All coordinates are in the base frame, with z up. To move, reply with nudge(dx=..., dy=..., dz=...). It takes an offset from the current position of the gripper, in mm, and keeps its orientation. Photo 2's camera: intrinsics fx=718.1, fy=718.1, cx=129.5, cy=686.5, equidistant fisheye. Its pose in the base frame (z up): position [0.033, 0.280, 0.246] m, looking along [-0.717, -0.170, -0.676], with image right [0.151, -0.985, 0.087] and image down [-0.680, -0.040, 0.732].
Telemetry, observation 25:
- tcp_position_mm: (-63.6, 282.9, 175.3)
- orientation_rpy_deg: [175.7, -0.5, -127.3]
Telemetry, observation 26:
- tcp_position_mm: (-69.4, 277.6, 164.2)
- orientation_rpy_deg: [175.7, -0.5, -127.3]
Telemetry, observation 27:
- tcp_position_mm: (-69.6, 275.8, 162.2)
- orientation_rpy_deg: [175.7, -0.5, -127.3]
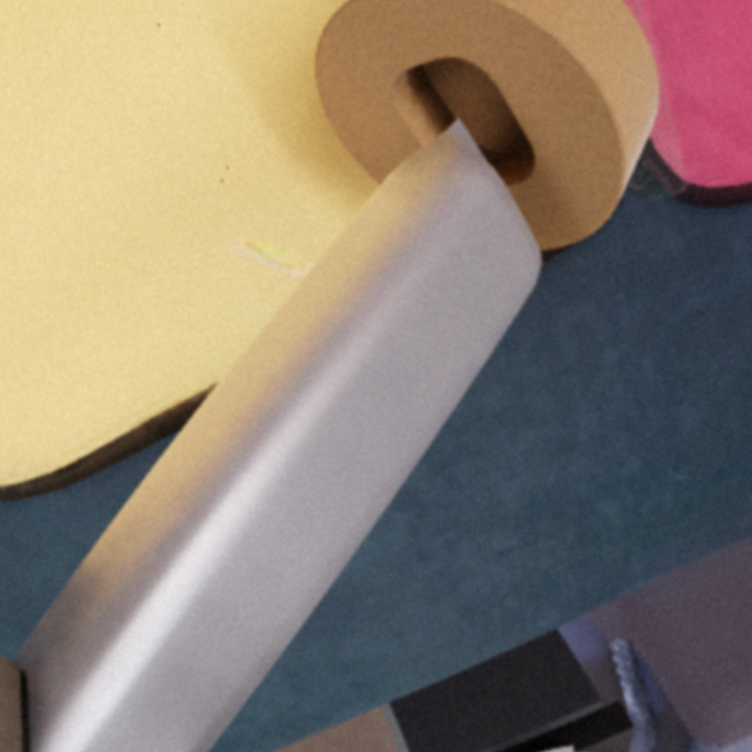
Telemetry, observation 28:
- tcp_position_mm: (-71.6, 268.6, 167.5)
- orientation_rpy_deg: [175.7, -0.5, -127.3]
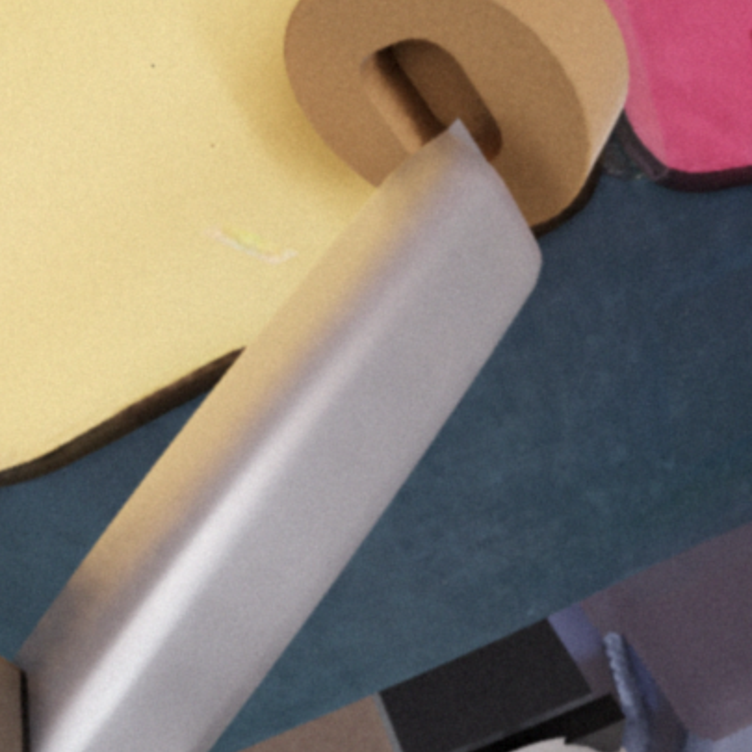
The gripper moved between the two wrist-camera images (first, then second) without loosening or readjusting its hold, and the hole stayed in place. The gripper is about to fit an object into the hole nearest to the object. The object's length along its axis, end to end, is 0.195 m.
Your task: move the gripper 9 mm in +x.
nudge(dx=9.0, dy=0.0, dz=0.0)

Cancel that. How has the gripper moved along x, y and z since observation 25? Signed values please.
(-8.0, -14.3, -7.8)
